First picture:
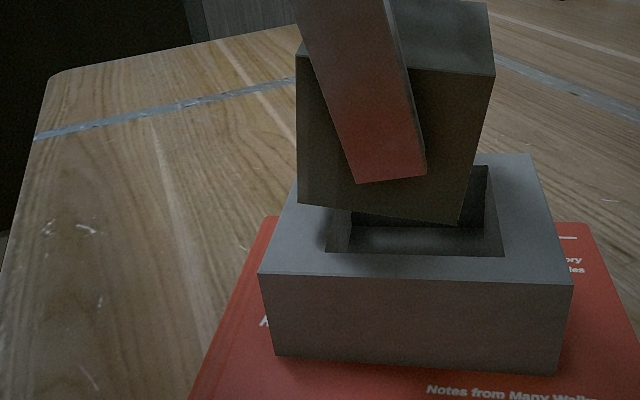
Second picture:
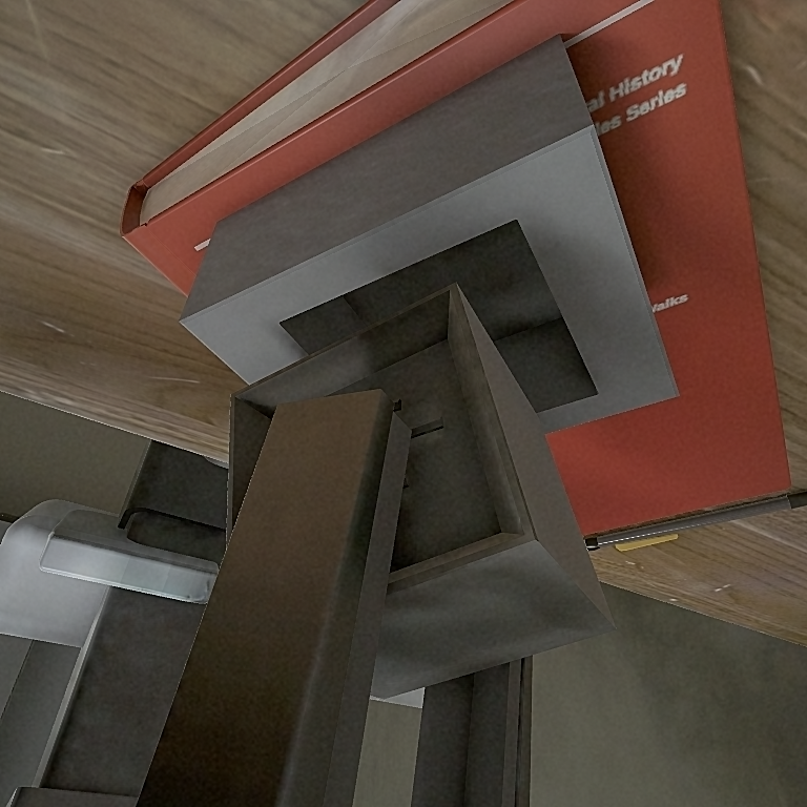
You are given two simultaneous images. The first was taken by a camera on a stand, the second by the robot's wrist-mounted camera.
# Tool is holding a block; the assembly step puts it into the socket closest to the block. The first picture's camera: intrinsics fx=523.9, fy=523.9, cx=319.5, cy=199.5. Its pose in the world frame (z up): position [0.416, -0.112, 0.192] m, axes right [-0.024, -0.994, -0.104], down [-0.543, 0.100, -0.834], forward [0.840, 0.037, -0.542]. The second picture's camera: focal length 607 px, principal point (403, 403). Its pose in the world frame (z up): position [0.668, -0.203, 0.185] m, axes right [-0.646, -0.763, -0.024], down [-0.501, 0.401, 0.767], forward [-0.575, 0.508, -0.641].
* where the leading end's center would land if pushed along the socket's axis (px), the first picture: (384, 198)
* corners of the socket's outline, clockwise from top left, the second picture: (278, 322), (516, 218), (599, 394), (402, 453)
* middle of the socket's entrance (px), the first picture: (413, 204)
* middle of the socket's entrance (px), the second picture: (447, 360)

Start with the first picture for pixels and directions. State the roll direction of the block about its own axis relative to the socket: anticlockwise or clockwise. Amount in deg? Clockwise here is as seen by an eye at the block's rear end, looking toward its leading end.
clockwise, 1°
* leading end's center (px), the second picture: (397, 407)

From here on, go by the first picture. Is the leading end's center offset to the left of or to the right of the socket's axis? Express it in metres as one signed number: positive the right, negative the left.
-0.011

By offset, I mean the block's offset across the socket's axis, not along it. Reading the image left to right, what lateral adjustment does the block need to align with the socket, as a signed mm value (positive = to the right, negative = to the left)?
+11 mm
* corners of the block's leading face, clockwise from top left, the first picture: (325, 120), (456, 136), (457, 226), (296, 203)
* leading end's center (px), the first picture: (383, 167)

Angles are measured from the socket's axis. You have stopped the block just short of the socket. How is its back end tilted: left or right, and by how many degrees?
Right, 8°

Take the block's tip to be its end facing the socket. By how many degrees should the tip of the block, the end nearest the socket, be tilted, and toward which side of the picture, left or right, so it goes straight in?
8° to the right
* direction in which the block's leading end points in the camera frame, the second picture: [-0.15, -0.77, 0.62]
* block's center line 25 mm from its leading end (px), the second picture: (415, 499)
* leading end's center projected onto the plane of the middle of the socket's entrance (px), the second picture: (399, 364)
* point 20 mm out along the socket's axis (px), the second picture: (449, 424)

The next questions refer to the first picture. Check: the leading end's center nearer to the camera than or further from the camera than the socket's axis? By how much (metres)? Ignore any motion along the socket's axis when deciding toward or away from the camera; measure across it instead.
further, 0.005 m

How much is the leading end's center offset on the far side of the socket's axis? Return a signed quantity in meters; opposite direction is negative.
0.005
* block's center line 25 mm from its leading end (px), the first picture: (390, 108)

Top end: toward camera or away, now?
toward

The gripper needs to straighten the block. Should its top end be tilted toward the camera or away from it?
away
